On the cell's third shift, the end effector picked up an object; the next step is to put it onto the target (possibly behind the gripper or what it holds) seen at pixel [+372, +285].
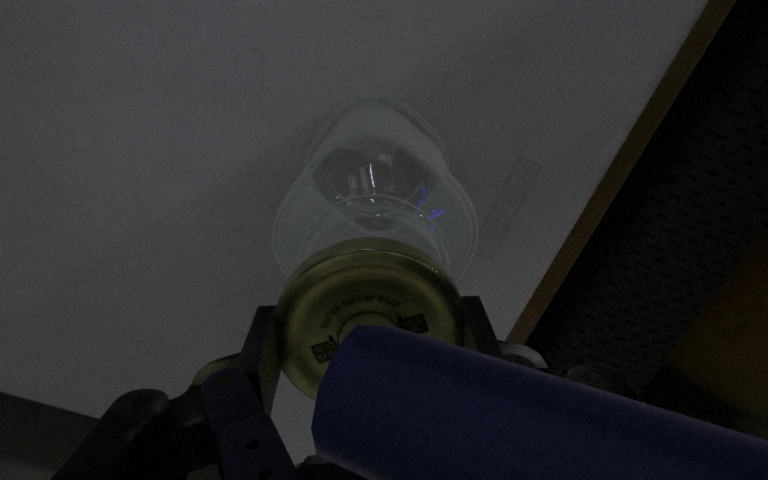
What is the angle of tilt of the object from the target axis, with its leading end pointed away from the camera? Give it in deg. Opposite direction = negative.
1.3

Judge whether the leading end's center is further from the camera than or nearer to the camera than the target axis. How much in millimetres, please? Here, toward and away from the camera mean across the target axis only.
9.4 mm further

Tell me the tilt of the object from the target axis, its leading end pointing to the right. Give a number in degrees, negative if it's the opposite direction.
-0.9

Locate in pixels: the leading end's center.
(370, 321)

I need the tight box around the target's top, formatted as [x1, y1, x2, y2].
[294, 213, 450, 350]

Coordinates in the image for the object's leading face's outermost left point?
(276, 320)

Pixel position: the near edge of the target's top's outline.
(373, 211)

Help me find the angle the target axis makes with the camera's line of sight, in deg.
29.5

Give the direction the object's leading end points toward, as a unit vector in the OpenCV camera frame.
[-0.03, -0.39, 0.92]

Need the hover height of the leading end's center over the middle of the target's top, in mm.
8.8

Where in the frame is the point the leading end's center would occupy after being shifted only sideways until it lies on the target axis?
(372, 298)

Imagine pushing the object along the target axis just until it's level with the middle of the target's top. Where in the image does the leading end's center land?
(370, 308)

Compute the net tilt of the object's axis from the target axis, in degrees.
1.6
